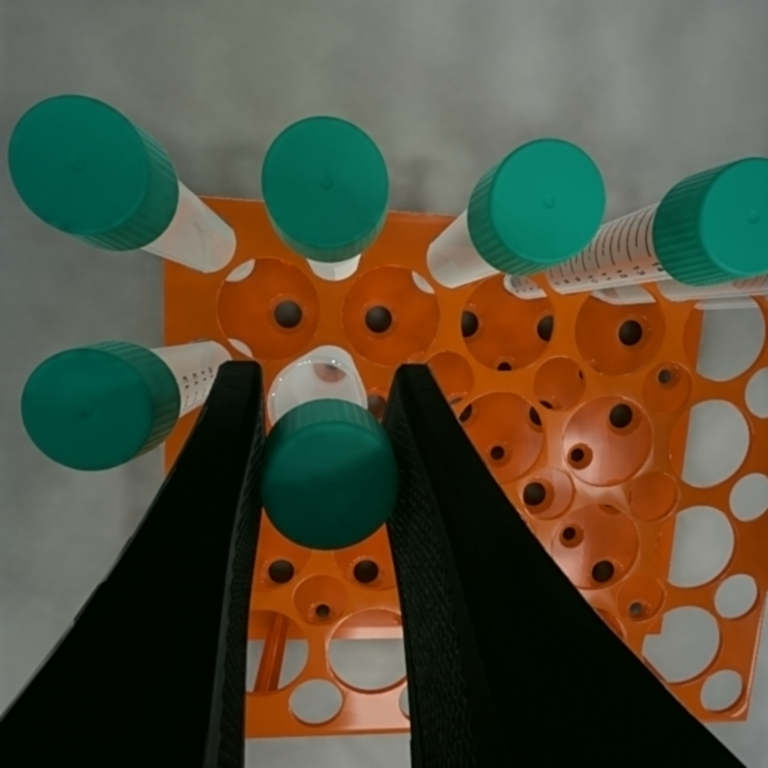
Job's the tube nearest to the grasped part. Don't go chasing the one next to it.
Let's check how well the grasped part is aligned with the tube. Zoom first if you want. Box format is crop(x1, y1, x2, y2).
crop(150, 300, 450, 600)
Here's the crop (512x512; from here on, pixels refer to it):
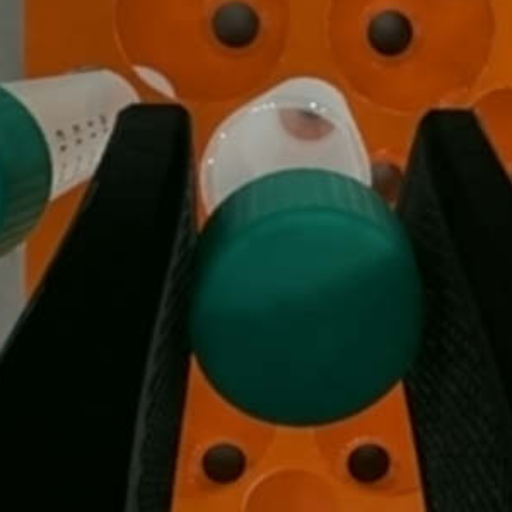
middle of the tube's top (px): (286, 180)
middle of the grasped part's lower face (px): (303, 273)
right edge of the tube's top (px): (372, 179)
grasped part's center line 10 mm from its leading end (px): (310, 317)
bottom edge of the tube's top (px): (288, 263)
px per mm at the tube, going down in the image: 10.1
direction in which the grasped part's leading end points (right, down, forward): [-0.18, -0.20, 0.96]
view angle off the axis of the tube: 10°
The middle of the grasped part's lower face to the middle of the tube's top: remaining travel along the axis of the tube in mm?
Unclear from nearly end-on: roughly 0 to 5 mm. A side view would help.
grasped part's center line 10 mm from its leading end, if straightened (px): (299, 308)
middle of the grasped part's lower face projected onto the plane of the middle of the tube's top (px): (303, 269)
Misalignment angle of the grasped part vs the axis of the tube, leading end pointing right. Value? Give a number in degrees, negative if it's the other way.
-5
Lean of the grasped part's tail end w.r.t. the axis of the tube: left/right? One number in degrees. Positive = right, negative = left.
+5
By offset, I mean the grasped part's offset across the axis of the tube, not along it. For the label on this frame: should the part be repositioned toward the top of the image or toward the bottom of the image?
Top
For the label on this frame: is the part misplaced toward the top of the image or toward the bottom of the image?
Bottom
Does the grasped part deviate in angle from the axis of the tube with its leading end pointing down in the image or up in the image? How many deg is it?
up, 5°
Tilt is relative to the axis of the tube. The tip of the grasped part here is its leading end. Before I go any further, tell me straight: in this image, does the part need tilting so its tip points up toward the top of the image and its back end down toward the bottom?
No
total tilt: 7°
